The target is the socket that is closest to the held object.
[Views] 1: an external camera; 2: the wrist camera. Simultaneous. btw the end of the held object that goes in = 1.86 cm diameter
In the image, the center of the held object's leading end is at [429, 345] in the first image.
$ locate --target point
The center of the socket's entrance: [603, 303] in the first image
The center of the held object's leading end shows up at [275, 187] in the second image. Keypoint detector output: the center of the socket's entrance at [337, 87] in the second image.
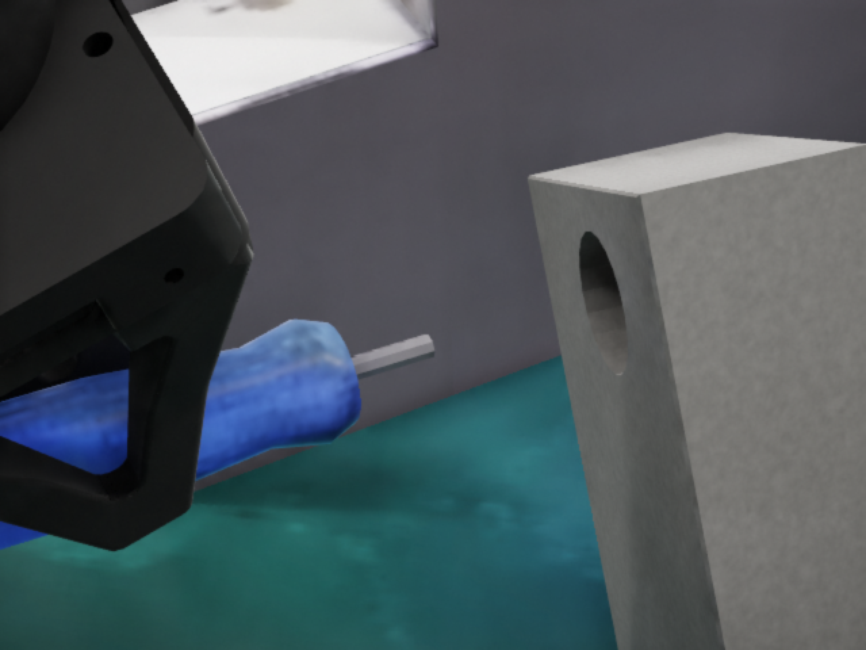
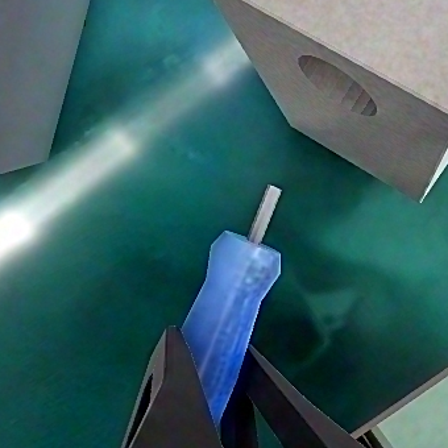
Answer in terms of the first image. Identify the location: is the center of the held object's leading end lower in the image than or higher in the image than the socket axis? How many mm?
0 mm

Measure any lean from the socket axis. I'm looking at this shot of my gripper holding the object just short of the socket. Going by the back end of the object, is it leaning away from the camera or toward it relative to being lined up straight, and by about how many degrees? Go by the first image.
Toward the camera, 9°

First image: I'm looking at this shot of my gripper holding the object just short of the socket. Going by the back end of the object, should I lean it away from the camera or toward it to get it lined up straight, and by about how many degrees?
Away from the camera, 9°

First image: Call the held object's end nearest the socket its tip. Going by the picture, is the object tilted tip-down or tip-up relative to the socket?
tip-up

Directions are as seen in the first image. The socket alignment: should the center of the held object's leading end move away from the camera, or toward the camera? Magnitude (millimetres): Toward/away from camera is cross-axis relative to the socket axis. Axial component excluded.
0 mm
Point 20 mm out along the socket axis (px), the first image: [486, 329]
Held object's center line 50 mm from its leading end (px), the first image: [138, 433]
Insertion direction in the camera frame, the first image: [0.96, -0.22, 0.19]
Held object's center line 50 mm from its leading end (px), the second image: [209, 350]
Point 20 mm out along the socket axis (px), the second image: [294, 156]
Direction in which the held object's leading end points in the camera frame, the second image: [0.38, -0.91, -0.18]
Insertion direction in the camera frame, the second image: [0.54, -0.83, -0.17]
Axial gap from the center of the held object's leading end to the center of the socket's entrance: 30 mm
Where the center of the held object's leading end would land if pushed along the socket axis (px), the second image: [336, 87]
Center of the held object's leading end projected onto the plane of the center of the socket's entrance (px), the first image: [603, 306]
